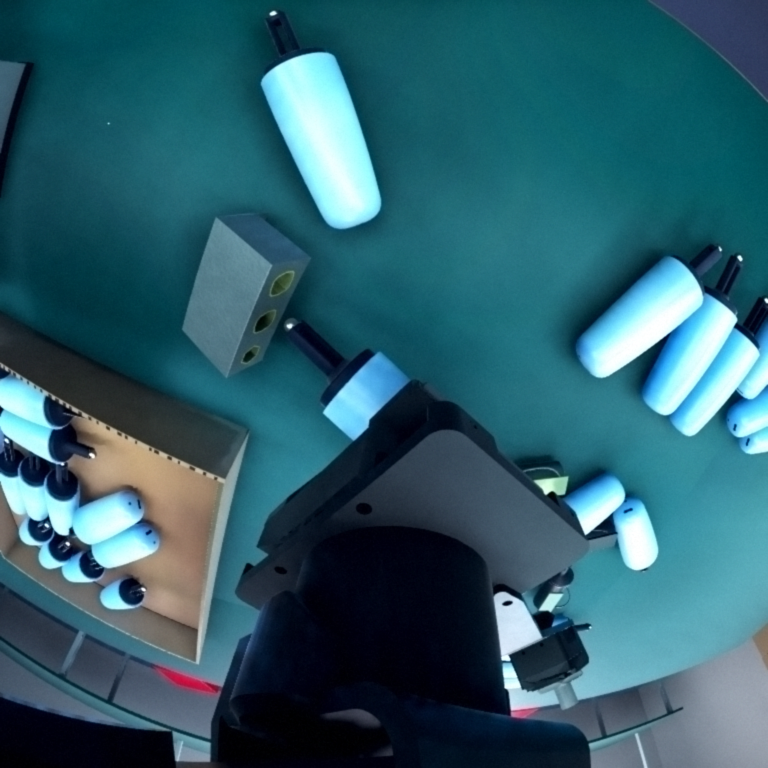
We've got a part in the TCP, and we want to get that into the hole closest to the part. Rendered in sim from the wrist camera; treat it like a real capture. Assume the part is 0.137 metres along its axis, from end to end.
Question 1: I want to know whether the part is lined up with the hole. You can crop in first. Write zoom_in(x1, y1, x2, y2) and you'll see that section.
zoom_in(210, 240, 340, 370)
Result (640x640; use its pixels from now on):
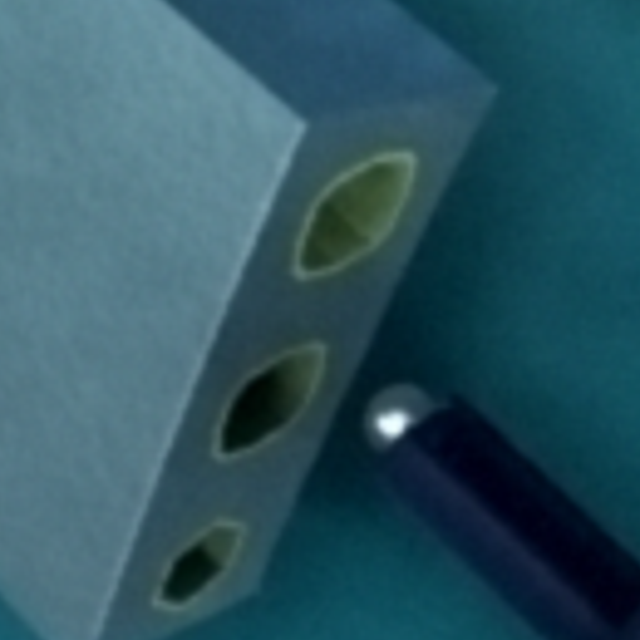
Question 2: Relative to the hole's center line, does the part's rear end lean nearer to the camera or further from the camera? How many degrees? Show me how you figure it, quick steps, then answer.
Leading end at (376, 398)
30 mm back along its center line: (589, 599)
If it were straight, that would be at (588, 591)
The difference has a component of 7.6 px further from the camera
At about 2.48 px/mm, that's 7.6 / 2.48 = 3.1 mm
Its rear end leans asin(3.1 / 30) = 6° that way, so its leading end points nearer to the camera
Answer: further, 6 deg
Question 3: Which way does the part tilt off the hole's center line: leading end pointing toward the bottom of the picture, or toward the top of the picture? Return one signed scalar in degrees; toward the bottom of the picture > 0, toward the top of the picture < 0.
-1
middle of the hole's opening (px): (269, 401)
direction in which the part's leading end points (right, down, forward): [-0.73, -0.68, 0.00]
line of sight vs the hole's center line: 65 deg
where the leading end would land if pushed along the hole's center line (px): (315, 342)
